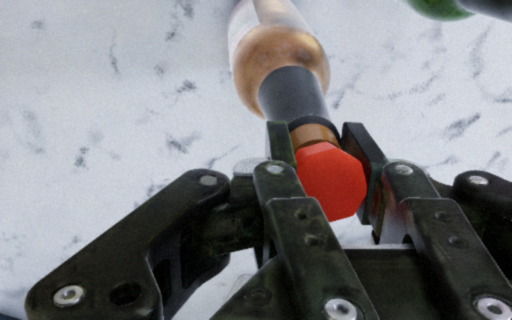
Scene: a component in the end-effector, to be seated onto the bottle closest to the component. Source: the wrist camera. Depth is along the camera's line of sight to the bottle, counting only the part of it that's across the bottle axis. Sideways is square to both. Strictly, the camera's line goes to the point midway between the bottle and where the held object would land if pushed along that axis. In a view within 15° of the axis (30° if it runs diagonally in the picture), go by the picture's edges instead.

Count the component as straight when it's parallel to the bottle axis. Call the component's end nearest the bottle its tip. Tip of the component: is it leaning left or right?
Left.

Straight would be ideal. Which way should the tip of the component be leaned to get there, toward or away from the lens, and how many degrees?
Toward the lens, 22.5°

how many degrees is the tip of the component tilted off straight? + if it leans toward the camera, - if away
-22.5°
